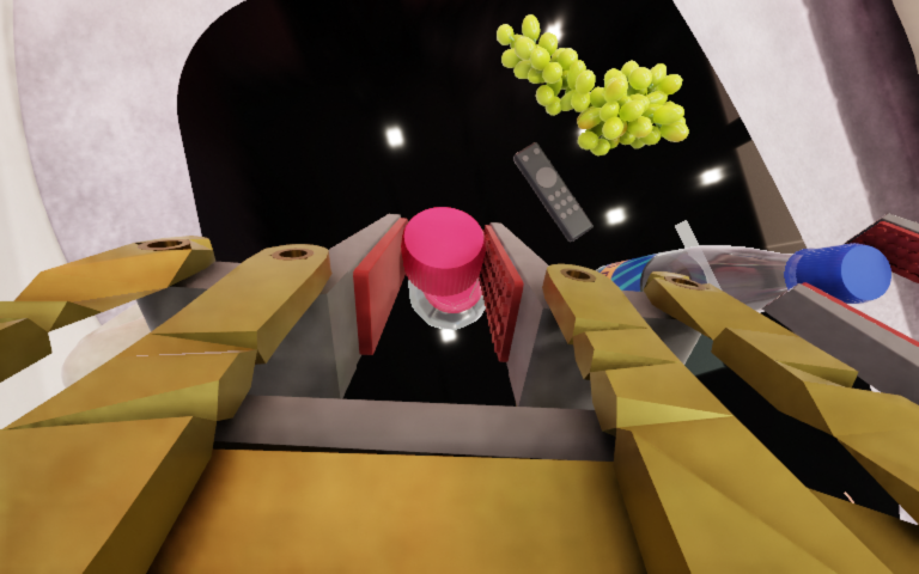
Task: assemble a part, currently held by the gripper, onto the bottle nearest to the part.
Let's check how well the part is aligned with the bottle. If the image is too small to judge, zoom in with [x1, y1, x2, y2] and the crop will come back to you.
[340, 210, 490, 360]
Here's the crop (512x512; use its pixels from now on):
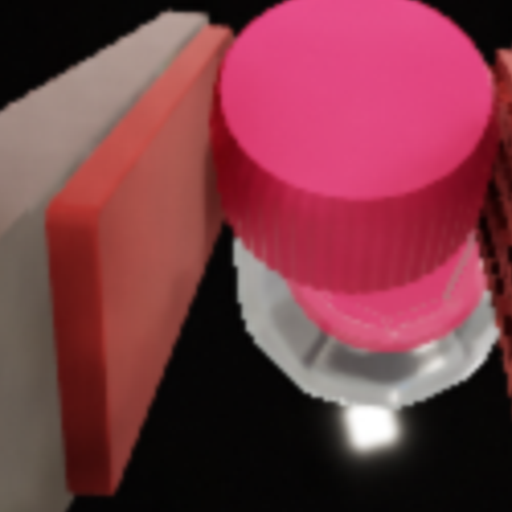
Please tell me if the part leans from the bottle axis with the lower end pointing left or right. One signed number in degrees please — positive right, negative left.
-2
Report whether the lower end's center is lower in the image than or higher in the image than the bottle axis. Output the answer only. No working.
higher
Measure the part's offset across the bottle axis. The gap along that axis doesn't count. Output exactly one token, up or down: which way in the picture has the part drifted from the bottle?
up
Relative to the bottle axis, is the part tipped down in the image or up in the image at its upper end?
up
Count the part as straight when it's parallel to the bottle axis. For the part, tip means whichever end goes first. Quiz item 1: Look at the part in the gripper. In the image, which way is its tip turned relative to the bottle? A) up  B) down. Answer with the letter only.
B
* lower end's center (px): (352, 178)
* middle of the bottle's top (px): (392, 233)
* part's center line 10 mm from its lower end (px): (355, 123)
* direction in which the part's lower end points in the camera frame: [-0.08, 0.50, 0.86]
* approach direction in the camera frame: [-0.06, 0.05, 1.00]
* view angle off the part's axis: 35°
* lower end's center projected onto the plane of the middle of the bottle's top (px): (353, 193)
